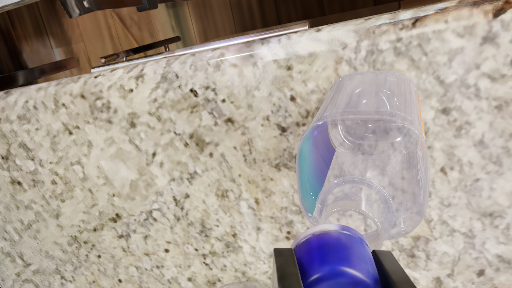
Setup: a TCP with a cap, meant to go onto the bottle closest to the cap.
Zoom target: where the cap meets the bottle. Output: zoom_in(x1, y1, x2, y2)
zoom_in(220, 98, 410, 288)
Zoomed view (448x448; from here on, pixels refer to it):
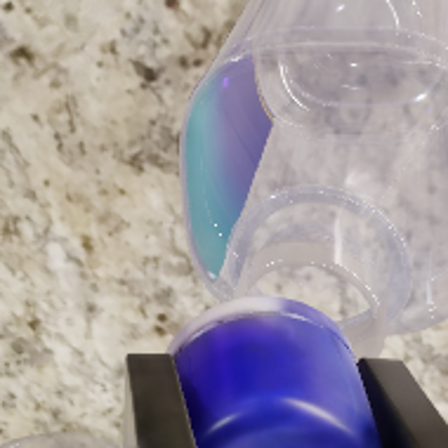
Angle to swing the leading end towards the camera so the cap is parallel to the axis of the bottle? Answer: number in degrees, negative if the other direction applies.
-4
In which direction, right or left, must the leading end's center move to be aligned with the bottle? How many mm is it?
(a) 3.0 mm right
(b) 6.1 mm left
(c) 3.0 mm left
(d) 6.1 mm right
d
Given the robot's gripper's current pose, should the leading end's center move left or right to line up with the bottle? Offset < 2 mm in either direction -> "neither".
right
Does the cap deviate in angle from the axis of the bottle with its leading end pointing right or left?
left
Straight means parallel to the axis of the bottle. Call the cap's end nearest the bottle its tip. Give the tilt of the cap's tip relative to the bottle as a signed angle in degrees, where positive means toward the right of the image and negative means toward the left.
-17°
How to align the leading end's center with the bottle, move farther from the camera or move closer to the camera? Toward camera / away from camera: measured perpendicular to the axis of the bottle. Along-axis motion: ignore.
closer
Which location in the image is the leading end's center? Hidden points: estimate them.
(256, 373)
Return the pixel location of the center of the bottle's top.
(306, 324)
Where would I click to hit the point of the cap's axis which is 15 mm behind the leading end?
(271, 442)
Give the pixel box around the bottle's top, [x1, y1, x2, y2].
[230, 256, 386, 390]
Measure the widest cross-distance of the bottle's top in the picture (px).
159 px
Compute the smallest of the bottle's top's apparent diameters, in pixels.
132 px
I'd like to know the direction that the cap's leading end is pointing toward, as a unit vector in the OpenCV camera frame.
[0.00, -0.45, 0.89]
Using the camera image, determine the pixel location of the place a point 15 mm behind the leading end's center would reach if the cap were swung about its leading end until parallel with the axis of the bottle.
(242, 431)
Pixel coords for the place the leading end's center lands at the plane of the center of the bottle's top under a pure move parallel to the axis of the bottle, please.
(264, 339)
